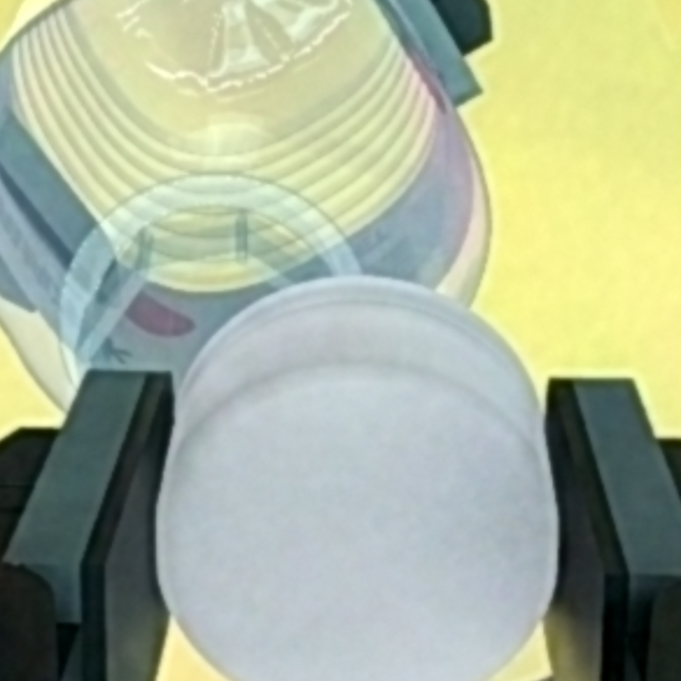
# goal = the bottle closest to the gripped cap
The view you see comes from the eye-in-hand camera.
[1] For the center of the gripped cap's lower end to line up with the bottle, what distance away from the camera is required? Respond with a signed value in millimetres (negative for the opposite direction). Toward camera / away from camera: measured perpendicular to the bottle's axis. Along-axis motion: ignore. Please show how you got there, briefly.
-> Leading end at [358, 445], bottle at [214, 384]
Gap along the axis ≈ 16.2 mm
Pushed straight on, it lands at [349, 374]
Its miss has a component of 4.2 px closer to the camera
Scale that way ≈ 10.03 px/mm
Offset = 4.2 / 10.03 = 0.4 mm
Final answer: 0.4

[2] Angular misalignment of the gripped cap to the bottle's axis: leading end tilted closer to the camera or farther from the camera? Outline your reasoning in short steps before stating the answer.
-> Leading end at [358, 445]
10 mm back along its center line: [357, 508]
If it were straight, that would be at [365, 497]
The difference has a component of 11.5 px farther from the camera
At about 11.53 px/mm, that's 11.5 / 11.53 = 1.0 mm
Its tail end leans asin(1.0 / 10) = 6° that way, so its leading end points closer to the camera
Final answer: closer

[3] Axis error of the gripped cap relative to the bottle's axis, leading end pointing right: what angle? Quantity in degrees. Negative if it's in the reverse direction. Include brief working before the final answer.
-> Leading end at [358, 445]
10 mm back along its center line: [357, 508]
If it were straight, that would be at [365, 497]
The difference has a component of 8.3 px left
At about 12.43 px/mm, that's 8.3 / 12.43 = 0.7 mm
Its tail end leans asin(0.7 / 10) = 4° that way, so its leading end points right
Final answer: 4

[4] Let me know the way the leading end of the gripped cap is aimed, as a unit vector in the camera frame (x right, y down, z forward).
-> [0.02, -0.31, 0.95]

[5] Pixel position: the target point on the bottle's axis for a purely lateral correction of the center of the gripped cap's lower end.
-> [210, 456]
